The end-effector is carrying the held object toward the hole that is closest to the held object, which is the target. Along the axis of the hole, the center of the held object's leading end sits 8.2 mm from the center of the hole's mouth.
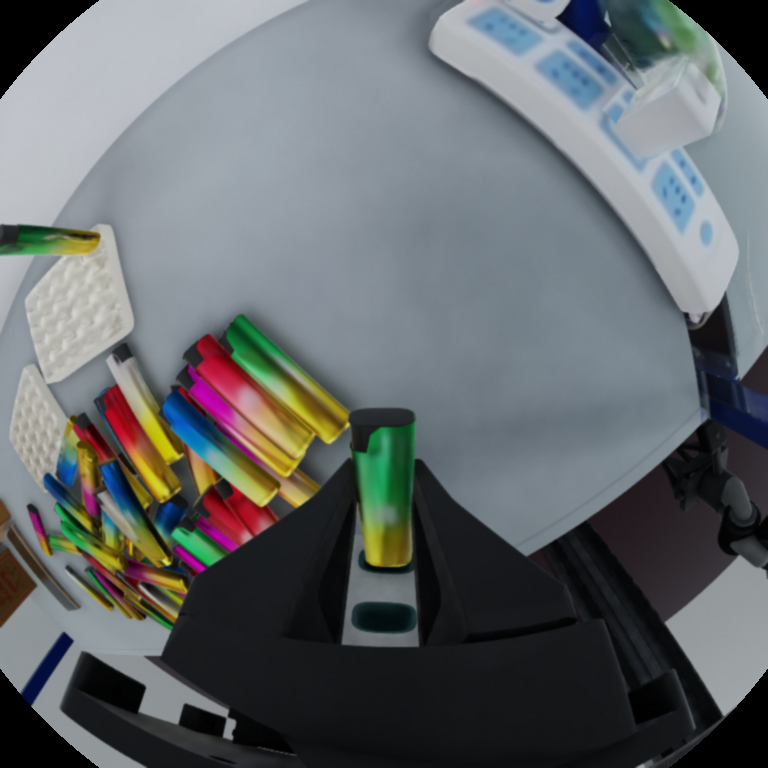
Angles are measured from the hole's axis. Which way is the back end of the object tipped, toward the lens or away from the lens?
Toward the lens

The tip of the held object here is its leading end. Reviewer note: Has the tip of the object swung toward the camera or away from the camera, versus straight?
The tip has swung 2° away from the camera.

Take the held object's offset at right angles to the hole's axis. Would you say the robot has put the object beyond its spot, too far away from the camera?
No

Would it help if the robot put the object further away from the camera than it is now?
Yes

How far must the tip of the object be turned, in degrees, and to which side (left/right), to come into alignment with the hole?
5 degrees, left

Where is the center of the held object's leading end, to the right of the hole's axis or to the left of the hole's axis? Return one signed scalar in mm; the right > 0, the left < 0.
0.6

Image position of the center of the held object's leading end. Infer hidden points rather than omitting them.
[388, 558]

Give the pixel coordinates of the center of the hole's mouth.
[387, 560]

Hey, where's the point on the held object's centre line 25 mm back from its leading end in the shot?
[386, 527]

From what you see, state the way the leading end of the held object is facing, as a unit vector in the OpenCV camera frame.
[0.04, 0.88, 0.47]

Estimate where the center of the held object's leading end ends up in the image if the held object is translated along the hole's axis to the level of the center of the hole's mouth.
[387, 567]

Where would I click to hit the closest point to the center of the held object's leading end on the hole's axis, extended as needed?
[388, 551]
